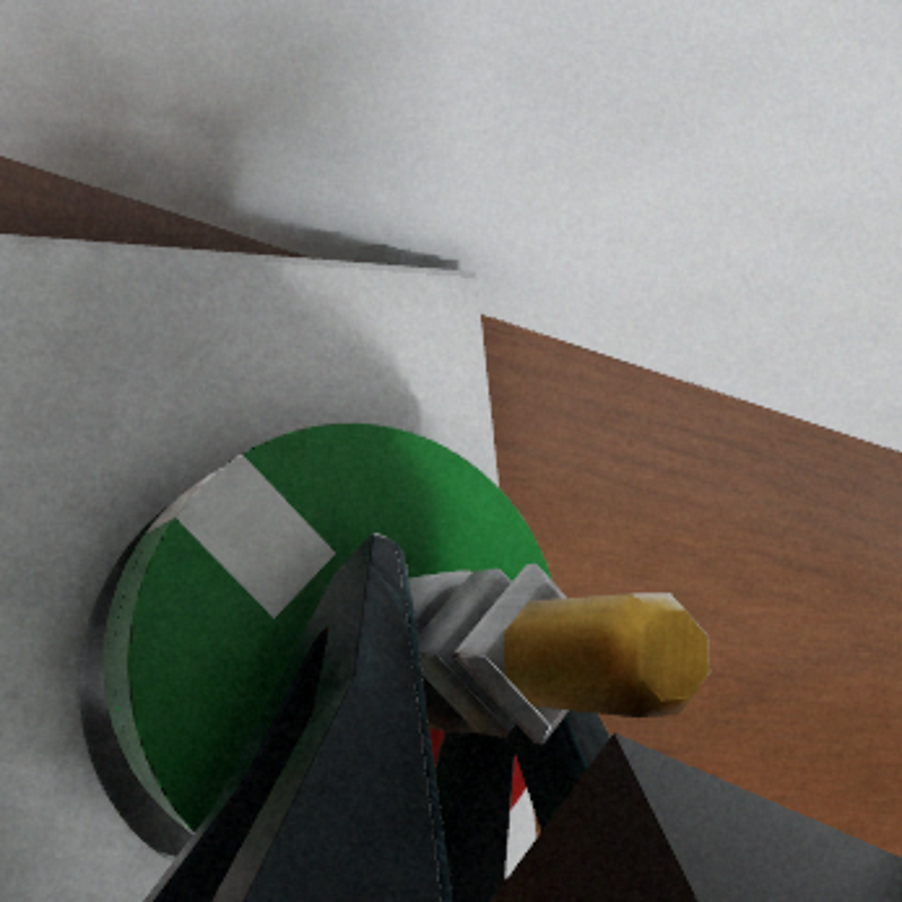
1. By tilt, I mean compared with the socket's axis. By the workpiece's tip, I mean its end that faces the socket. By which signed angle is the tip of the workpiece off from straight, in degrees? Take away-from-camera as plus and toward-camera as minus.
+8°
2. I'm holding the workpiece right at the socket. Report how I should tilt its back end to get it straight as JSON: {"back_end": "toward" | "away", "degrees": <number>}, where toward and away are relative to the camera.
{"back_end": "away", "degrees": 8}
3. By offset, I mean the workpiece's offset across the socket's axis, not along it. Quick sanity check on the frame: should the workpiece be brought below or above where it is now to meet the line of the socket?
Below
